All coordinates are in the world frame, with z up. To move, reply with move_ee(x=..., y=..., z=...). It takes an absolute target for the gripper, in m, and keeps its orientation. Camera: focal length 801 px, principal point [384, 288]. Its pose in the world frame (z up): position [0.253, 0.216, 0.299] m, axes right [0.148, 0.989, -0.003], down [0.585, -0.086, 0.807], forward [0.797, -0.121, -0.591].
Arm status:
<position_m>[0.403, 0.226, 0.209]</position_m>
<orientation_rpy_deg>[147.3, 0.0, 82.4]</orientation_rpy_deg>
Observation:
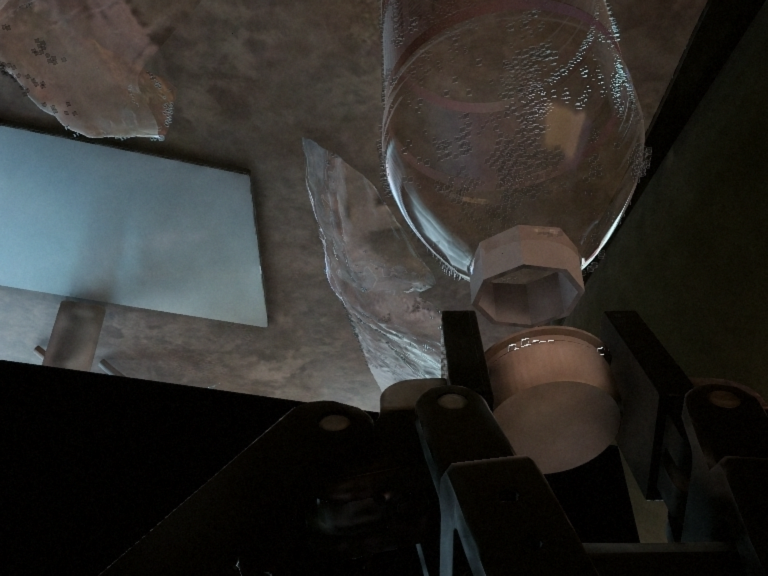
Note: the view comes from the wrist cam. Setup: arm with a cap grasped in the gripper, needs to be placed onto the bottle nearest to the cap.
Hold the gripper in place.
move_ee(x=0.403, y=0.226, z=0.209)

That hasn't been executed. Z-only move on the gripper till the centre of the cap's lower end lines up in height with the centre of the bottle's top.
move_ee(x=0.403, y=0.226, z=0.188)
